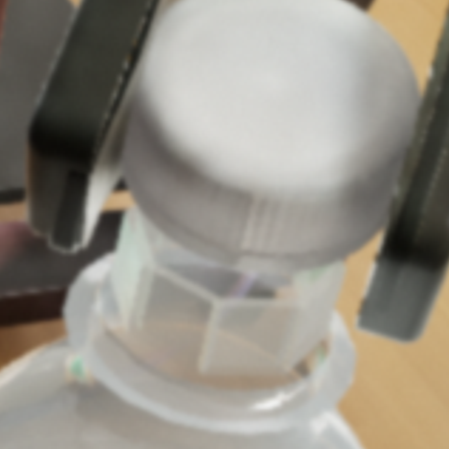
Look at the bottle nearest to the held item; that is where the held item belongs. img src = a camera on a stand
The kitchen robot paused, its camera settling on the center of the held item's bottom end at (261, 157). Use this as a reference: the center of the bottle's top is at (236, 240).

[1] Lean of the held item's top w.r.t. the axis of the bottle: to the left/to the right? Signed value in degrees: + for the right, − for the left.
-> -1
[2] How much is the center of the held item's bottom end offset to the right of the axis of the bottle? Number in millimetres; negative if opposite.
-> 0
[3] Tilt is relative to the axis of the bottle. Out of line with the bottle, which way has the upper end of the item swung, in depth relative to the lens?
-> Toward the lens
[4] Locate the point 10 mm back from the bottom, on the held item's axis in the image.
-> (276, 91)
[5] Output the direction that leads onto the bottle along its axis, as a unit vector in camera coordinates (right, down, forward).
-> [-0.23, 0.87, 0.43]
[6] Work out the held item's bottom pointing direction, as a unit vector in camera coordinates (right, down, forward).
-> [-0.16, 0.70, 0.69]
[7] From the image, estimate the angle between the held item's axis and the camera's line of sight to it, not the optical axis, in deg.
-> 41 degrees
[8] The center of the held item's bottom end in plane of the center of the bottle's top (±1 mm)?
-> no
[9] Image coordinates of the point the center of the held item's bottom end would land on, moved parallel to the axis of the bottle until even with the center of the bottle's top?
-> (239, 239)
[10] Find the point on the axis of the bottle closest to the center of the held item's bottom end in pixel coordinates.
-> (258, 158)
